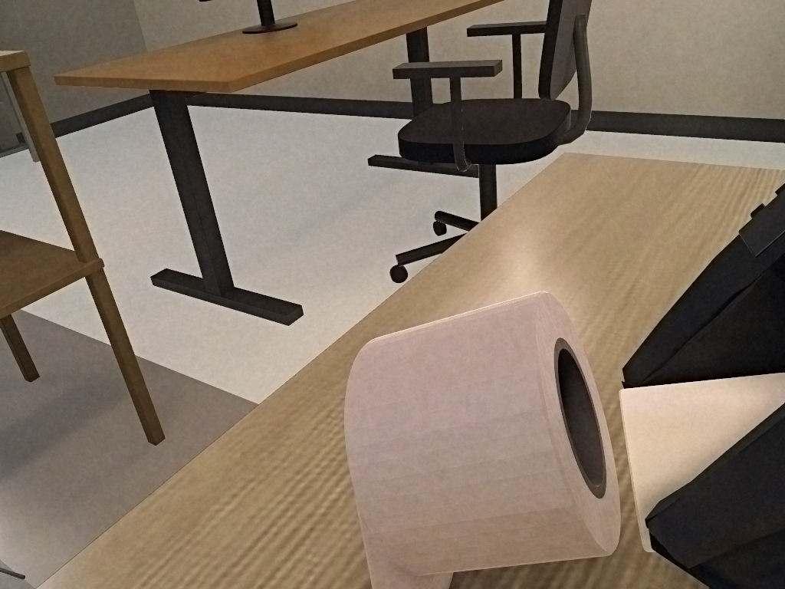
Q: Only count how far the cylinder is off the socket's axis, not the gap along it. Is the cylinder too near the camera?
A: Yes
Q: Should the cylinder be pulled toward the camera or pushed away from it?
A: pushed
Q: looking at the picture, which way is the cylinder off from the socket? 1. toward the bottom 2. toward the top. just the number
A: 1
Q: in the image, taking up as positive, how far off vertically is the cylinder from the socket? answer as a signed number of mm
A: -12 mm
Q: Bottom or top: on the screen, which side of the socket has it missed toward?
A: bottom
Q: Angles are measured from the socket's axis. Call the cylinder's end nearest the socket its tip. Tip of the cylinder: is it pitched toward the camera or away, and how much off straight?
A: Toward, 7.3°
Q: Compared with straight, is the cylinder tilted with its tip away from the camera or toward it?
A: It's tilted with its tip toward the camera.
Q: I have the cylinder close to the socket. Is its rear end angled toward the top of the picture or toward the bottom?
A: Bottom
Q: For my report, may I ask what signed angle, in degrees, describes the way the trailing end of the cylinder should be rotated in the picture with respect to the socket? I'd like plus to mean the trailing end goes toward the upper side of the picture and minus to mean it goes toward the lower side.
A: +5.7°
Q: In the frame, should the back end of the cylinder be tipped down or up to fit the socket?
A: up
